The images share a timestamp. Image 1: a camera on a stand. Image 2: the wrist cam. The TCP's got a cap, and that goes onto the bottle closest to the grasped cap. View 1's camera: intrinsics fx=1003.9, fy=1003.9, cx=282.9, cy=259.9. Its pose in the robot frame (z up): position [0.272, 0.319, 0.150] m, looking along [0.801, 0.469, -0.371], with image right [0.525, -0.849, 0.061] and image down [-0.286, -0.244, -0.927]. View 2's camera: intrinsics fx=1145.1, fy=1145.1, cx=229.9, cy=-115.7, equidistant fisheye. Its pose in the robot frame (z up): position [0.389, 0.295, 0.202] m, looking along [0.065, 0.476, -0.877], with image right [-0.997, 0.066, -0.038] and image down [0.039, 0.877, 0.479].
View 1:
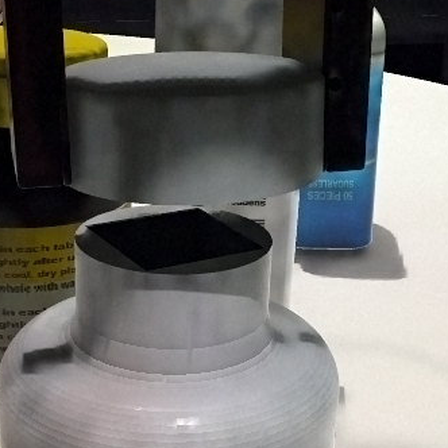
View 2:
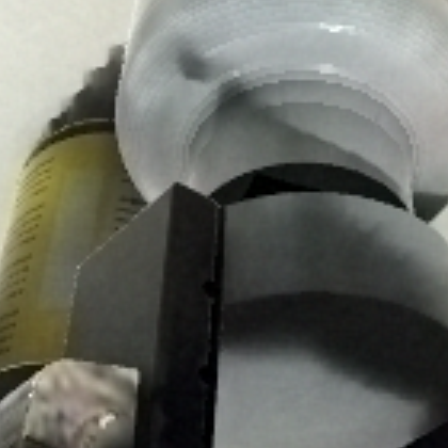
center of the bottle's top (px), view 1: x=174, y=236
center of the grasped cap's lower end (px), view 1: x=193, y=167
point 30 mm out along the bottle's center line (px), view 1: x=179, y=44
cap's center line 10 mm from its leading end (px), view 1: x=191, y=101
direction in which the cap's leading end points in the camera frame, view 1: [0.00, 0.94, 0.34]
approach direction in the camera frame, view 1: [-0.06, 0.93, 0.37]
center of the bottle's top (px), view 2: x=301, y=245
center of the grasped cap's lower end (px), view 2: x=305, y=296
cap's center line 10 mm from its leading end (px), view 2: x=306, y=361
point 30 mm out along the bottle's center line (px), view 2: x=303, y=428
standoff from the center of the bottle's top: 12.1 mm
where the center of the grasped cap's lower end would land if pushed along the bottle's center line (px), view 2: x=304, y=227
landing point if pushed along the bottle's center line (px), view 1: x=190, y=242
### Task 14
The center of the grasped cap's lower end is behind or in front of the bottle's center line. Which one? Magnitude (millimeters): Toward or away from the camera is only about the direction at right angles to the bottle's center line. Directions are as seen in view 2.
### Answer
3.4 mm in front
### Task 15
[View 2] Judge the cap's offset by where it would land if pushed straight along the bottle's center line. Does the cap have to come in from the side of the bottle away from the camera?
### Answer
No
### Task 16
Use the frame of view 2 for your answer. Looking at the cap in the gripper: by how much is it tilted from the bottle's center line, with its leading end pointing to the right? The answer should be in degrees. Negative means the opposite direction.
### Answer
0
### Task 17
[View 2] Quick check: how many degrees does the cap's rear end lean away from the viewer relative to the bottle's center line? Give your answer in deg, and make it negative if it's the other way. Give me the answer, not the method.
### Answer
+4
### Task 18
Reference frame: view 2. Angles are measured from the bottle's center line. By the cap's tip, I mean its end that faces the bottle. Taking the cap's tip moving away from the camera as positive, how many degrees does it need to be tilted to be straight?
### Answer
4°
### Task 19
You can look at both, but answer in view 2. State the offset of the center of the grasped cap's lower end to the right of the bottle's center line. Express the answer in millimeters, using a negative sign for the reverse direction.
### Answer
+0.3
